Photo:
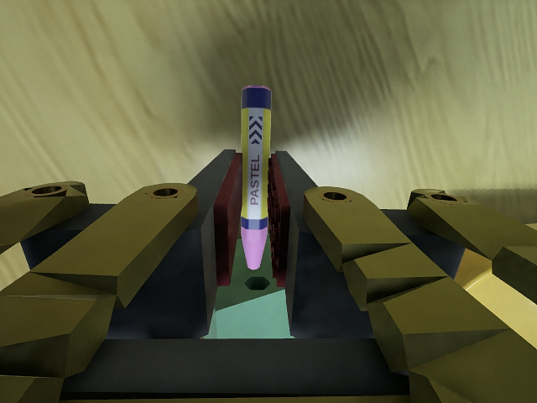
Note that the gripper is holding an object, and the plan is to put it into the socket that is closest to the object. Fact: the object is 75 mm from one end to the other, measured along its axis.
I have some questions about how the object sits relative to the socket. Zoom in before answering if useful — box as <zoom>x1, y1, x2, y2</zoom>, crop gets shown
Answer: <zoom>160, 160, 330, 330</zoom>
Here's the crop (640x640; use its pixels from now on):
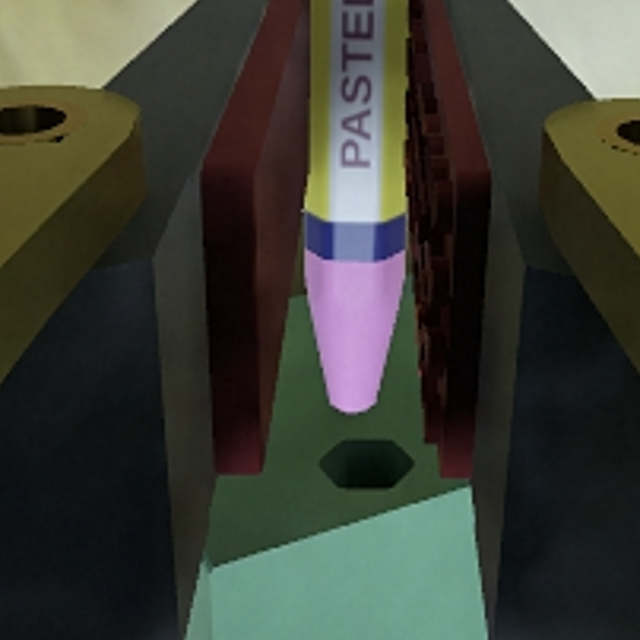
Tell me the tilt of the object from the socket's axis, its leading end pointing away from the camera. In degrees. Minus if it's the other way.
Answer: -4
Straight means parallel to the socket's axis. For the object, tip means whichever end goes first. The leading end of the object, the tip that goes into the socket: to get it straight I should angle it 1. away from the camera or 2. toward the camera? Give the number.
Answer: 1
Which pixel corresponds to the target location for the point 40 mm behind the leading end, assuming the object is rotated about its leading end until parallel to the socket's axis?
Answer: x=352, y=72
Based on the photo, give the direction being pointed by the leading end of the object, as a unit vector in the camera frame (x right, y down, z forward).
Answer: [-0.03, 0.98, 0.21]
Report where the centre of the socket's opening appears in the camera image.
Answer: x=366, y=463
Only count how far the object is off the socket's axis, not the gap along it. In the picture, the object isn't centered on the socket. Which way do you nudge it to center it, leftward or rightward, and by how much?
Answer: Rightward, 2 mm
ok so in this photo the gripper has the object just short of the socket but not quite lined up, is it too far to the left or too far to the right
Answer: too far to the left
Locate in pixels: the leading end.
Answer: x=352, y=405
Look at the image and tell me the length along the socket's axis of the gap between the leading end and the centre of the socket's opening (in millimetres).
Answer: 12 mm
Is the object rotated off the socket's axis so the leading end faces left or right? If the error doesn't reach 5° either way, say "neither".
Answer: neither
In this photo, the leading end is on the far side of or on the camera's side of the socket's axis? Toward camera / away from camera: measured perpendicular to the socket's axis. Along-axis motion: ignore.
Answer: Camera's side
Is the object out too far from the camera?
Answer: No
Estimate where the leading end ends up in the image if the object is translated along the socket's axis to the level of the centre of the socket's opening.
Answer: x=352, y=496
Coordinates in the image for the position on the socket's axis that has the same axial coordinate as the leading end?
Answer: x=367, y=376
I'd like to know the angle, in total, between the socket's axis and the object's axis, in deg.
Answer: 4°
